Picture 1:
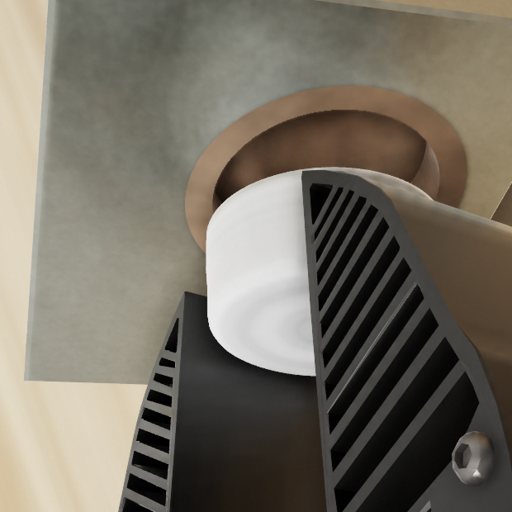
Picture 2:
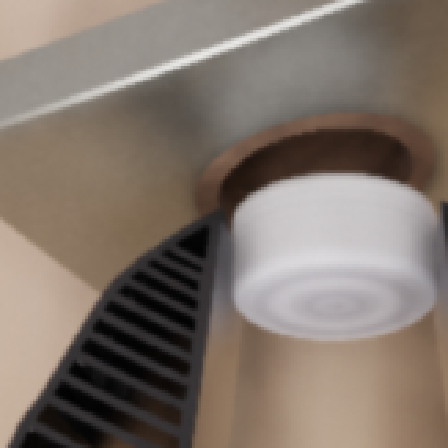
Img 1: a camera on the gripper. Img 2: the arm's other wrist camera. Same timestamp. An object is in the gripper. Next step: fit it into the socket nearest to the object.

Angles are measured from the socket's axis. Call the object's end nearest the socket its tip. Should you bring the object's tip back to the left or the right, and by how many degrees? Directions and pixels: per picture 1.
The left, 8.1°
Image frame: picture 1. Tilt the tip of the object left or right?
Left
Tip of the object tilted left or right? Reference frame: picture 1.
Right
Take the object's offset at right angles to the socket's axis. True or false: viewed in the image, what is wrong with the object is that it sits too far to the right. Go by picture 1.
False
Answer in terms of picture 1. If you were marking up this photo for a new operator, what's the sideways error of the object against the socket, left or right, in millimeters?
Left, 1.3 mm
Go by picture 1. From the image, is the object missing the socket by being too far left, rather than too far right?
Yes
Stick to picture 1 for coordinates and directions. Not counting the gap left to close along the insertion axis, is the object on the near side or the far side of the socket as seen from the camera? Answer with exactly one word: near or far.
near
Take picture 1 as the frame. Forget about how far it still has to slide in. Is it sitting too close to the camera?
Yes
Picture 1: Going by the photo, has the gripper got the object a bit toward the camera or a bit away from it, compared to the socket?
A bit toward the camera, 2.4 mm.
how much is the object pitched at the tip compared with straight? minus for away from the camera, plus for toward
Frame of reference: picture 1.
+7.7°
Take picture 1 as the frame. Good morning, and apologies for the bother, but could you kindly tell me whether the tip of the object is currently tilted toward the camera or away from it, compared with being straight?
Toward
